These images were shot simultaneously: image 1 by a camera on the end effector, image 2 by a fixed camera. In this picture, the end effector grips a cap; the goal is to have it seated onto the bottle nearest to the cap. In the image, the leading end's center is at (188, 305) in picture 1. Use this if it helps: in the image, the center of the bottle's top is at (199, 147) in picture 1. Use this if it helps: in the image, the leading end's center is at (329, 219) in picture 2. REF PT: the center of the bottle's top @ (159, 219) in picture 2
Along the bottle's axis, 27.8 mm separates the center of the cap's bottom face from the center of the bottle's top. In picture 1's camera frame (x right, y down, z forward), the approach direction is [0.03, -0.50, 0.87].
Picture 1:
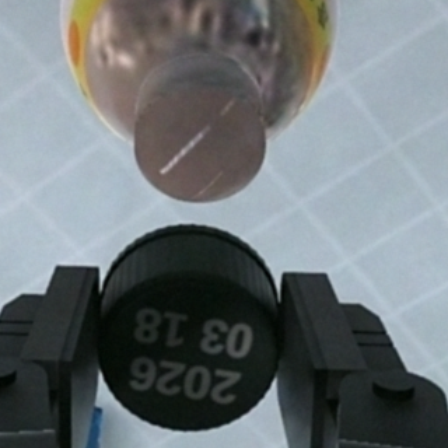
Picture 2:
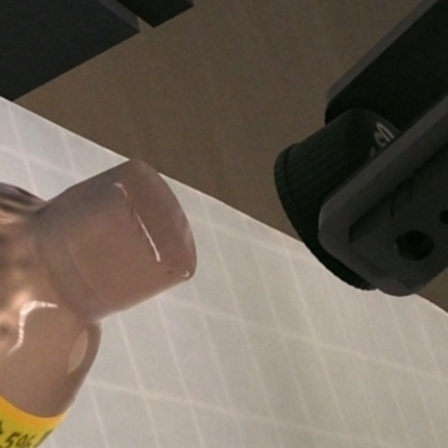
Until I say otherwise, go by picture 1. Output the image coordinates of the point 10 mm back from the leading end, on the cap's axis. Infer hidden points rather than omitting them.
(188, 335)
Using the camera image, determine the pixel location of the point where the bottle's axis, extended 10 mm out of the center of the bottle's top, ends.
(200, 175)
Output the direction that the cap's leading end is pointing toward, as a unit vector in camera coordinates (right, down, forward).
[0.04, -0.32, 0.95]
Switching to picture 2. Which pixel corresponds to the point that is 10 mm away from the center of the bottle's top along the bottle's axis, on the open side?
(204, 197)
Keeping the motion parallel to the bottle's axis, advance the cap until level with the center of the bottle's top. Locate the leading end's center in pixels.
(203, 280)
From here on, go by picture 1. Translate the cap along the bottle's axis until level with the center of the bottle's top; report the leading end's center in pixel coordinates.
(189, 213)
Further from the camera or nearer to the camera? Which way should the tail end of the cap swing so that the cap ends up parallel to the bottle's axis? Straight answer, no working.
further
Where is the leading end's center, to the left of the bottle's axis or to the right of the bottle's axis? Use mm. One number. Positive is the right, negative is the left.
-2
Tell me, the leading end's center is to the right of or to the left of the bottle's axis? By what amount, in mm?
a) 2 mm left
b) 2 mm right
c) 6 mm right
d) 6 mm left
a
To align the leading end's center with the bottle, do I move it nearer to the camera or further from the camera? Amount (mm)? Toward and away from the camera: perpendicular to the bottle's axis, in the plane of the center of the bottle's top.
15 mm nearer
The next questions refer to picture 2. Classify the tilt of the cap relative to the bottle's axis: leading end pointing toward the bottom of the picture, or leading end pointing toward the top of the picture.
down
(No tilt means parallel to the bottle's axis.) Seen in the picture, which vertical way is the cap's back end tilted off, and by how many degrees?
Up, 9°
